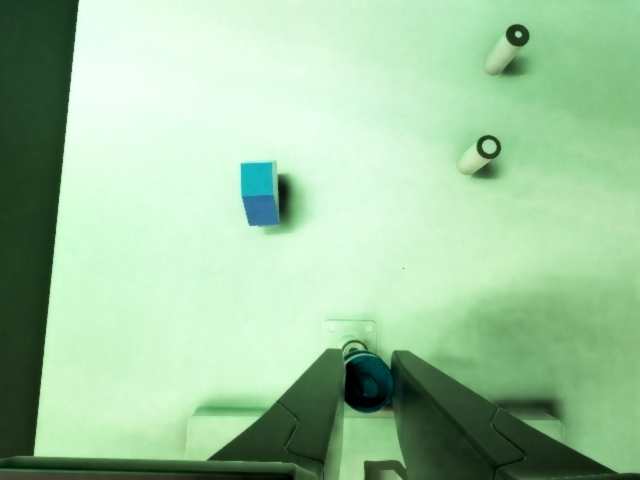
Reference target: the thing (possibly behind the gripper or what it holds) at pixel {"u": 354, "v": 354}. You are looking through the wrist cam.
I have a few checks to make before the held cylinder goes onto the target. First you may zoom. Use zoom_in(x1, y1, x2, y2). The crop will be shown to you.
zoom_in(290, 300, 410, 420)
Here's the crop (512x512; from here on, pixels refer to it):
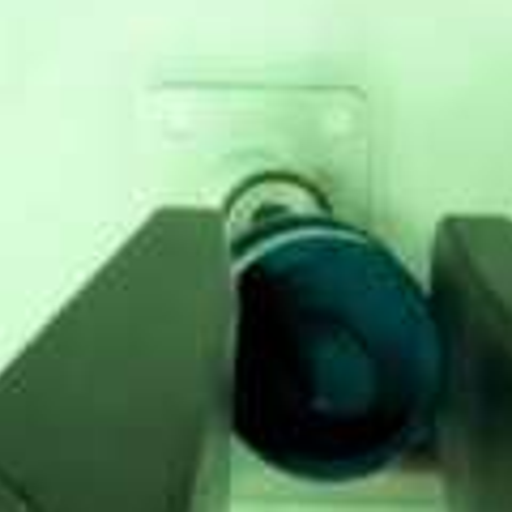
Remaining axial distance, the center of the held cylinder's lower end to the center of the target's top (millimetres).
Can't tell exactly from nearly end-on: roughly 0 to 10 mm. A side view would help.
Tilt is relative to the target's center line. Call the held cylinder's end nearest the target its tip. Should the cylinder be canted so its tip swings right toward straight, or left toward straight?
Left
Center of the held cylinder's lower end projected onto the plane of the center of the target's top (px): [294, 306]
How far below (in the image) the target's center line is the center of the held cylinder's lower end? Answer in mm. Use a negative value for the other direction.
5.0
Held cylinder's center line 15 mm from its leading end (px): [328, 358]
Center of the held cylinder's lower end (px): [305, 325]
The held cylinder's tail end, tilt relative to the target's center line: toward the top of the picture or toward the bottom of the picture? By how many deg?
5° up
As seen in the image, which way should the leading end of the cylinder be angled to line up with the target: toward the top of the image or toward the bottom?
top
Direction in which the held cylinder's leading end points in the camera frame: [0.01, 0.20, 0.98]
